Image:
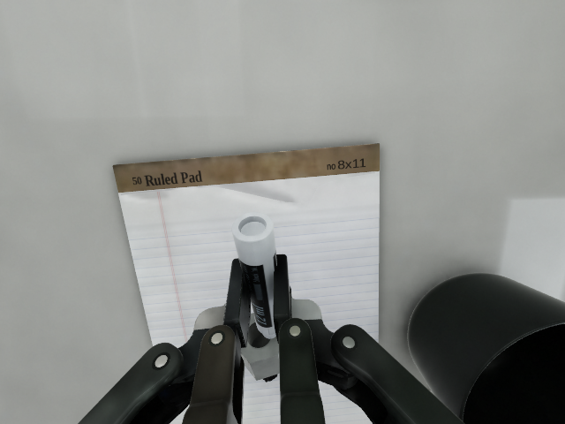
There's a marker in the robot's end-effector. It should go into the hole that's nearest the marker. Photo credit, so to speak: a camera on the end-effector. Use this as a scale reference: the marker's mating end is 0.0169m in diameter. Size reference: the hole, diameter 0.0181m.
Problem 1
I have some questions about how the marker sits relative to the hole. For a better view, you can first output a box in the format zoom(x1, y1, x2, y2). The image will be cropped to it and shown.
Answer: zoom(220, 270, 320, 370)
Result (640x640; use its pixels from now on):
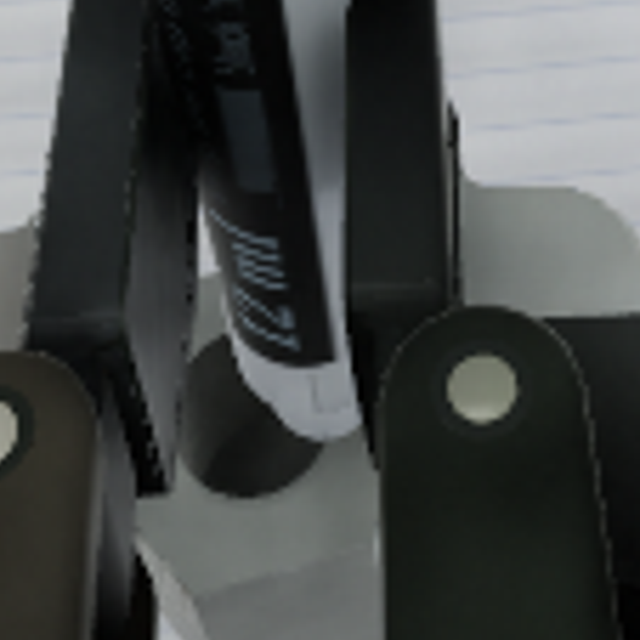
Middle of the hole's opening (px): (252, 408)
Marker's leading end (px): (324, 381)
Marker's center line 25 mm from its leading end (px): (306, 276)
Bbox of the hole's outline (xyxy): [170, 326, 334, 497]
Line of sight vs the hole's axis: 22°
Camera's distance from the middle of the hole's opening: 19.4 cm
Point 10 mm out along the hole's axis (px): (242, 371)
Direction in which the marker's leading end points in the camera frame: [0.04, 0.74, 0.67]
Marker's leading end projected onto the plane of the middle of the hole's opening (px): (326, 394)
